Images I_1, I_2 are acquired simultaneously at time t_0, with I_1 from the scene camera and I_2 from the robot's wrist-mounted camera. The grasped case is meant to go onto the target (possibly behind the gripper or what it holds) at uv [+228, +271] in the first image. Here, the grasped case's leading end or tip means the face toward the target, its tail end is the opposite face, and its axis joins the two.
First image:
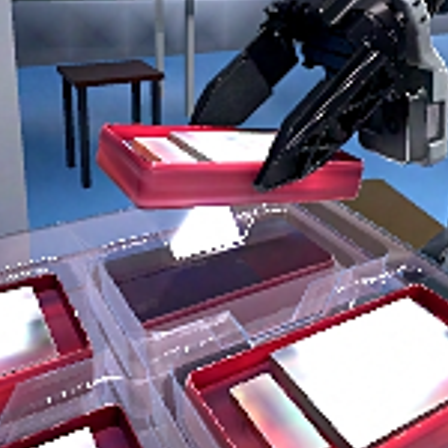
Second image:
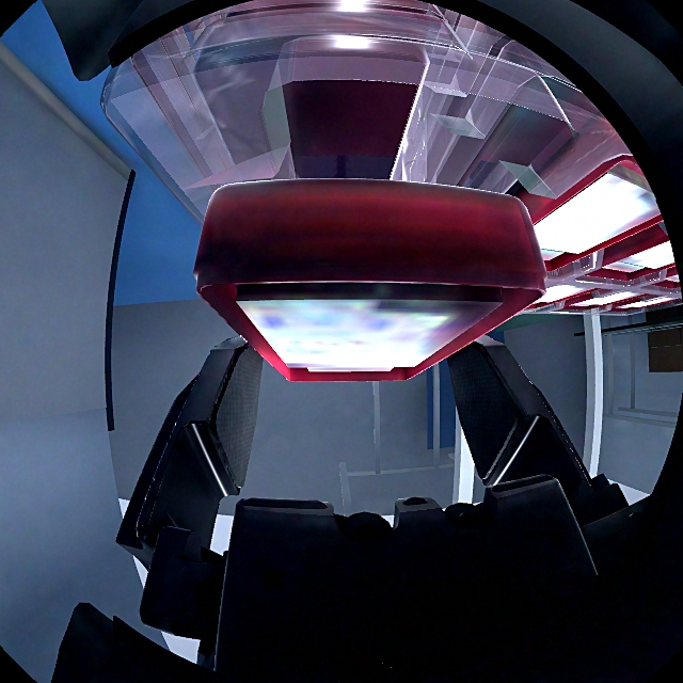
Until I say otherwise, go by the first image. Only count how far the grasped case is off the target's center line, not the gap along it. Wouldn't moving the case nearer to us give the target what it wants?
No
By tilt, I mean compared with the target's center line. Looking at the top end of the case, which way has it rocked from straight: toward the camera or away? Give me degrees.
Away from the camera, 5.9°
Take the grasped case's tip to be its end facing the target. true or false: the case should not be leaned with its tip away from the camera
false
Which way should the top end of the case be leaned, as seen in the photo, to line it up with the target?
Left
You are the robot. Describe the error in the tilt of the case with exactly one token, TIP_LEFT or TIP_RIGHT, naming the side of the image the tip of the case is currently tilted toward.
TIP_LEFT
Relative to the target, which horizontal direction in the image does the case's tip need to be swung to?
Right
